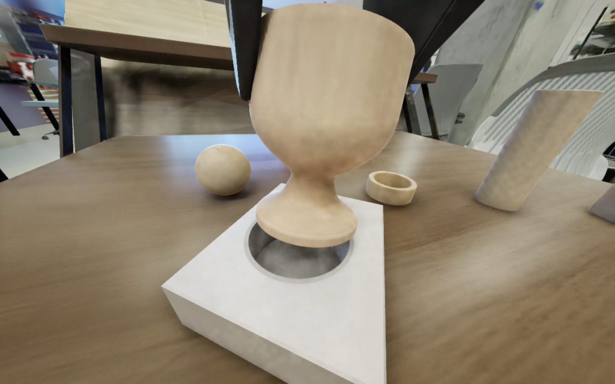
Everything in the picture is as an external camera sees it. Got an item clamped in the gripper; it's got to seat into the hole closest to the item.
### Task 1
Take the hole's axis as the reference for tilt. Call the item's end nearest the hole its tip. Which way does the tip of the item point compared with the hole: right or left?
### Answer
Left
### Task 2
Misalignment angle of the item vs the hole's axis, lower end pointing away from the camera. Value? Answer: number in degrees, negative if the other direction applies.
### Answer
-9
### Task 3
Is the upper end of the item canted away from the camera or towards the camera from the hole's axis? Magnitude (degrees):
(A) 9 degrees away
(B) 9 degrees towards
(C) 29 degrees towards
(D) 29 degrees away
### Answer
A
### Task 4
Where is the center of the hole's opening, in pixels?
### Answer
[299, 233]
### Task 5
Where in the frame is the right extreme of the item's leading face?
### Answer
[355, 222]
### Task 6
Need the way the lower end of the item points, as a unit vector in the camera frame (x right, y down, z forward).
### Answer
[-0.14, 0.93, 0.33]
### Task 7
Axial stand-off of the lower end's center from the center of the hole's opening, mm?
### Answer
10.2 mm
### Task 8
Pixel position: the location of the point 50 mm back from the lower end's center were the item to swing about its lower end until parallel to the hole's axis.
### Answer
[315, 73]
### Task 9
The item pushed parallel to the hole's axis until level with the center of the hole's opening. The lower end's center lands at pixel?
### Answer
[305, 235]
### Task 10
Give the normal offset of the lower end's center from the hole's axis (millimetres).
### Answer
2.6 mm
